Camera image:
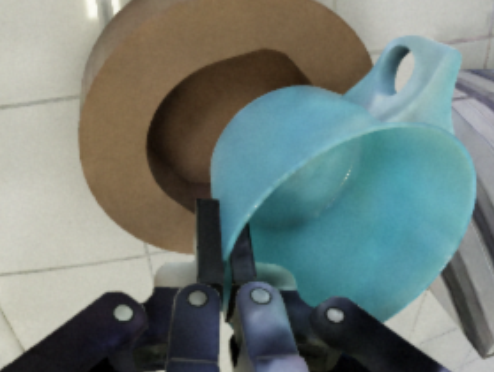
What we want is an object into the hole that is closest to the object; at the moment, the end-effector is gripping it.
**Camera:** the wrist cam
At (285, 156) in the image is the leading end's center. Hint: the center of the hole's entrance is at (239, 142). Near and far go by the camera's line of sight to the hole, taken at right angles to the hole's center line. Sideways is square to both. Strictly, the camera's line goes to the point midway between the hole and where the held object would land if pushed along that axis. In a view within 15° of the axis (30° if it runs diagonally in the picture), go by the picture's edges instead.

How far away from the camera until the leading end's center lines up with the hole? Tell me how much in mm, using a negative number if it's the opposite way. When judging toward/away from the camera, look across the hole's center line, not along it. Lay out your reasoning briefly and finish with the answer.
Leading end at (285, 156), hole at (239, 142)
Gap along the axis ≈ 13.9 mm
Pushed straight in, it lands at (274, 139)
Its miss has a component of 14.9 px farther from the camera
Scale that way ≈ 1.79 px/mm
Offset = 14.9 / 1.79 = 8.3 mm
Answer: -8.3
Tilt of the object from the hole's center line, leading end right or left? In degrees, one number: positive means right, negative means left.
-4
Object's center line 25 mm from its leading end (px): (310, 188)
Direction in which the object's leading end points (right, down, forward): [-0.33, -0.36, 0.87]
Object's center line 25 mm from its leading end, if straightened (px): (307, 191)
